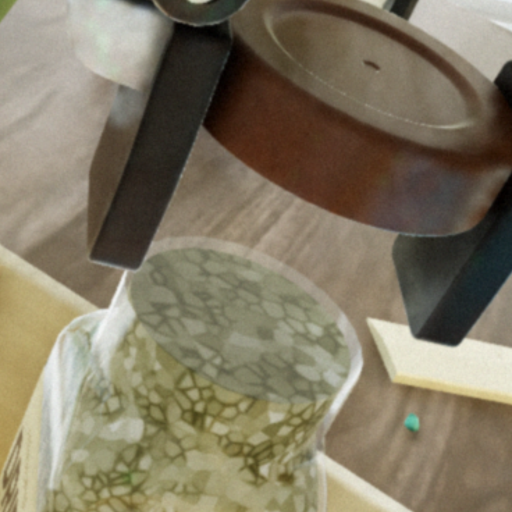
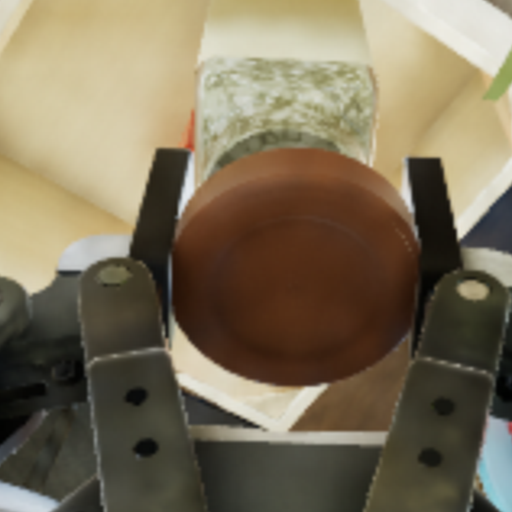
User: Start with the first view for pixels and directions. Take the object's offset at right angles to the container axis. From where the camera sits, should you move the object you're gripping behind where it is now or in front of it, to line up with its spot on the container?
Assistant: In front

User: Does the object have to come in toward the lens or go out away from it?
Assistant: in
